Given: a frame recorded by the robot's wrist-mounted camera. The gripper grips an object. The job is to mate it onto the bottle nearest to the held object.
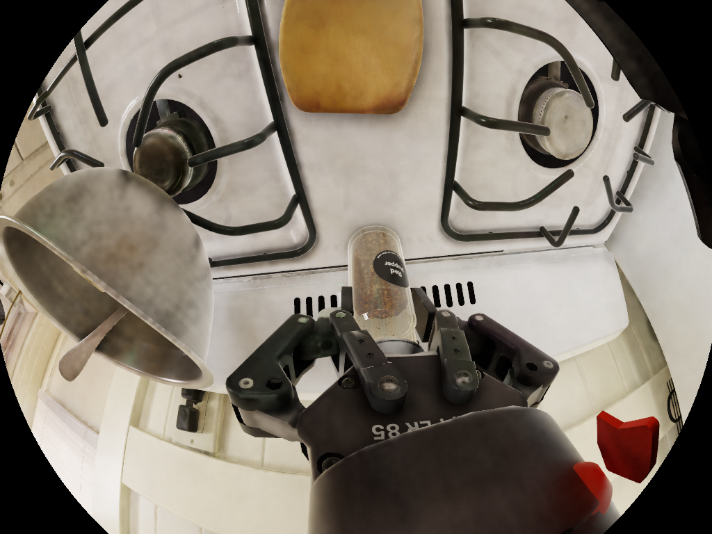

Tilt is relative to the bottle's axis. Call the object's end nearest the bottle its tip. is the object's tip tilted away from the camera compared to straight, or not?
yes
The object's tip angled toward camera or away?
away
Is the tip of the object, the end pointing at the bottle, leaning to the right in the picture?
No
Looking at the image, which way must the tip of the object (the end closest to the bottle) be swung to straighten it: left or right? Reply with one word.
right
